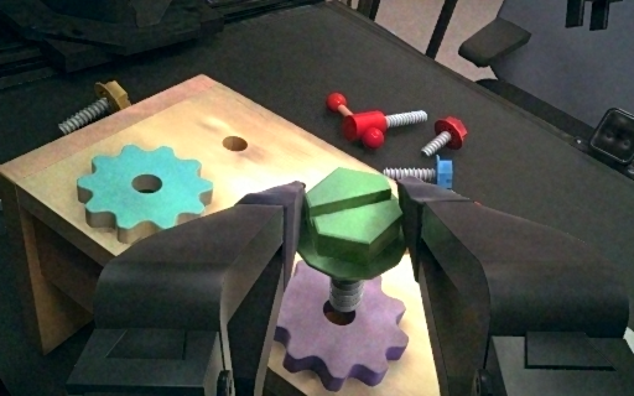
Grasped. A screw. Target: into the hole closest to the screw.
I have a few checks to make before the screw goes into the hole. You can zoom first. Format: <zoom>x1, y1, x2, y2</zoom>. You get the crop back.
<zoom>250, 180, 430, 360</zoom>
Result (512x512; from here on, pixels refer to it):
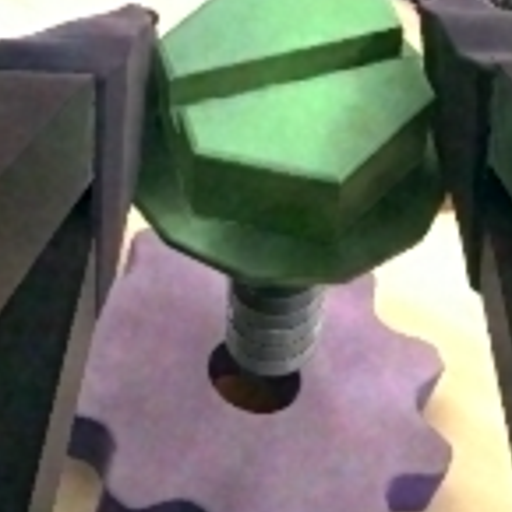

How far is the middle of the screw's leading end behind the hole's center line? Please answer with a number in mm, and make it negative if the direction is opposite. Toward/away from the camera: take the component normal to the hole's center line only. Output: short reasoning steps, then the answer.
Bottom at [267, 340], hole at [254, 373]
Gap along the axis ≈ 4.0 mm
Pushed straight in, it lands at [260, 359]
Its miss has a component of 15.0 px away from the viewer
Scale that way ≈ 6.09 px/mm
Offset = 15.0 / 6.09 = 2.5 mm
So: 2.5

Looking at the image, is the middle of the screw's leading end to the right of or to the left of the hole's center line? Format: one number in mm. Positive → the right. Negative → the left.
0.0

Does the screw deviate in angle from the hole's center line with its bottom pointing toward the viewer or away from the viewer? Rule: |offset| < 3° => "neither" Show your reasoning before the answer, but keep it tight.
Bottom at [267, 340]
50 mm back along its center line: [284, 113]
If it were straight, that would be at [383, 48]
The difference has a component of 80.0 px toward the viewer
At about 6.14 px/mm, that's 80.0 / 6.14 = 13.0 mm
Its top leans asin(13.0 / 50) = 15° that way, so its bottom points away from the viewer
So: away

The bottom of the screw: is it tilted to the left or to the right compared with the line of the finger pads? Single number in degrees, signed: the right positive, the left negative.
-2
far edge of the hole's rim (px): [268, 339]
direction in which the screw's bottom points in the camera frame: [0.01, 0.60, 0.80]
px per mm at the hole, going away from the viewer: 6.2
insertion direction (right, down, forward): [-0.21, 0.74, 0.64]
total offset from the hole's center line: 2.5 mm
